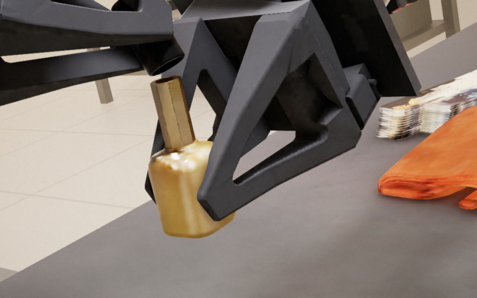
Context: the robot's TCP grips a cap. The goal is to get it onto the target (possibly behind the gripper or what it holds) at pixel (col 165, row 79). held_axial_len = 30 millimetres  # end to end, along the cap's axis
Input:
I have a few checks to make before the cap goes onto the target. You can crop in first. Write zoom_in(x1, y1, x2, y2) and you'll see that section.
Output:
zoom_in(130, 20, 230, 120)
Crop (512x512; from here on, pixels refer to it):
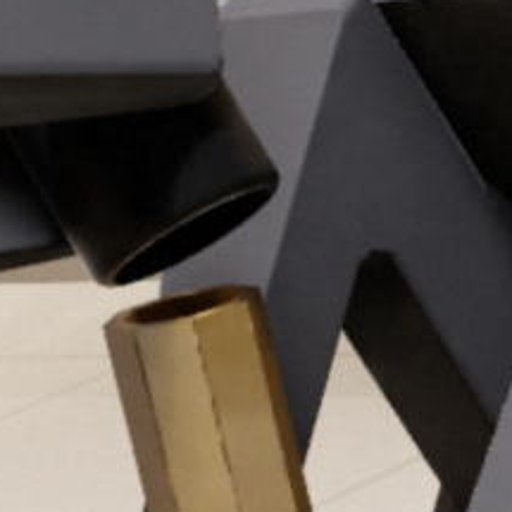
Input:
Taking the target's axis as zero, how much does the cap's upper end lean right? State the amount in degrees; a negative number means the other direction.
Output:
-17.0
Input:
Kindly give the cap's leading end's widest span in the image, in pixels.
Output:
216 px
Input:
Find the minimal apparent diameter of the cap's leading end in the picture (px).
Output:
39 px
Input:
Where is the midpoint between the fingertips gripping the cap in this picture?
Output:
[154, 92]
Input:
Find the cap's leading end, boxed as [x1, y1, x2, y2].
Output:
[98, 180, 285, 293]
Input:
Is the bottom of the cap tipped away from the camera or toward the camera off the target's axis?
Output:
Toward
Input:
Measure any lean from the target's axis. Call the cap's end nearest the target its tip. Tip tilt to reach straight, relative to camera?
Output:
21.0° away from the camera.
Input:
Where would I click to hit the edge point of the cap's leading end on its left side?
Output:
[98, 290]
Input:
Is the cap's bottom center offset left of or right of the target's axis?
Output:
Right
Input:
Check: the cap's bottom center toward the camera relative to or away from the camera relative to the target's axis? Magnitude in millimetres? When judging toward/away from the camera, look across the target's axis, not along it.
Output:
Away, 0.3 mm
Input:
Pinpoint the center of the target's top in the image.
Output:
[180, 306]
